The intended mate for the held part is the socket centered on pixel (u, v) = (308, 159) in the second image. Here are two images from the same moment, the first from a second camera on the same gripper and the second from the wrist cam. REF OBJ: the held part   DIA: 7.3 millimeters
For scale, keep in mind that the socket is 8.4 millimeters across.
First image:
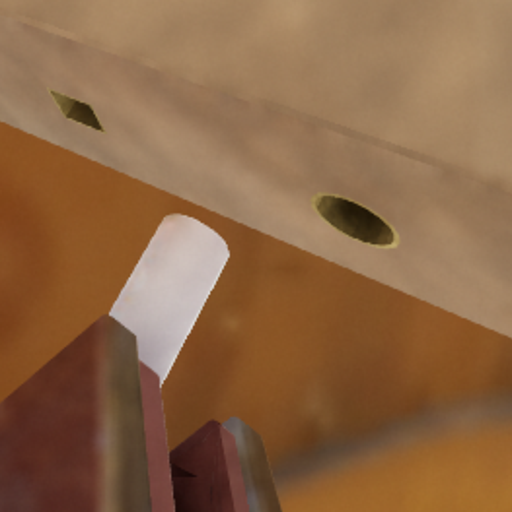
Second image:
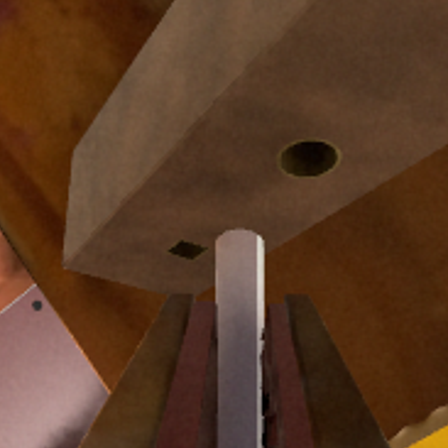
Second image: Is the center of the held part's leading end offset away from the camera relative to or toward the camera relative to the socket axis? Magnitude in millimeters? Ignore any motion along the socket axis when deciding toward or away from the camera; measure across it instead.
Away, 7.5 mm
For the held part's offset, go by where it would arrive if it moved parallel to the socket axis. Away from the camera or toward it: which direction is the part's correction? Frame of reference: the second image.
Toward the camera.
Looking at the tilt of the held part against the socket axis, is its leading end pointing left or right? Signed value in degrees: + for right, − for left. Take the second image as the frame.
0
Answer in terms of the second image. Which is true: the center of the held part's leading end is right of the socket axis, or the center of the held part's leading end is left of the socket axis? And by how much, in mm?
Left, 10.5 mm
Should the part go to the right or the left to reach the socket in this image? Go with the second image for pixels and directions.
The right
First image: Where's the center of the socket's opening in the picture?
(353, 220)
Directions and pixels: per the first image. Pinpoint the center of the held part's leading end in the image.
(198, 232)
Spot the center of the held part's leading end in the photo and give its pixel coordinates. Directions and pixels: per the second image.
(239, 239)
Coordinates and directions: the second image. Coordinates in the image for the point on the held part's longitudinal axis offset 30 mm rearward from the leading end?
(238, 431)
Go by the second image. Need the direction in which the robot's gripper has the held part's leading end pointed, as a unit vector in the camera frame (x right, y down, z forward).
[0.01, -0.96, 0.27]
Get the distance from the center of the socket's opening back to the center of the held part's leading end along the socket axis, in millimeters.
8.4 mm
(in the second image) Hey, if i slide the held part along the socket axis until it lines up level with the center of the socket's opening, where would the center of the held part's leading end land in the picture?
(239, 192)
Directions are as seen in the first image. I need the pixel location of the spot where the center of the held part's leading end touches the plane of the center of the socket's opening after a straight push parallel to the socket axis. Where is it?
(237, 161)
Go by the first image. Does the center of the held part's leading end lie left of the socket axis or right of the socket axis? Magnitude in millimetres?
Left, 12.8 mm
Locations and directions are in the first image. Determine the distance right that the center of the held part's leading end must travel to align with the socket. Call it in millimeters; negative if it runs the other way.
12.8
